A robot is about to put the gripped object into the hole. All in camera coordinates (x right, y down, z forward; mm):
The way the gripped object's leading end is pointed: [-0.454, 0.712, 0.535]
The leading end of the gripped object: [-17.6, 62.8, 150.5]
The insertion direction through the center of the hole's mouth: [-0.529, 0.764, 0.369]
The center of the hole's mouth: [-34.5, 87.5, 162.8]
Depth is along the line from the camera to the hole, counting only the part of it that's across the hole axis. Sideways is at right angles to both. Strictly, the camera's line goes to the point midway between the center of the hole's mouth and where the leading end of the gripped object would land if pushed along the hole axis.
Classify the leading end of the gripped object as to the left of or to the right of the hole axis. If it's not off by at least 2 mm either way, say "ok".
ok
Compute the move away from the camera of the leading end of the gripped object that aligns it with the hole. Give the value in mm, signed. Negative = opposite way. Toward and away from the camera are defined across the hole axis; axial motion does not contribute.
0
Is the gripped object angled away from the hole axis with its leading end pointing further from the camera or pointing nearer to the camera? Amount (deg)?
further, 11 deg
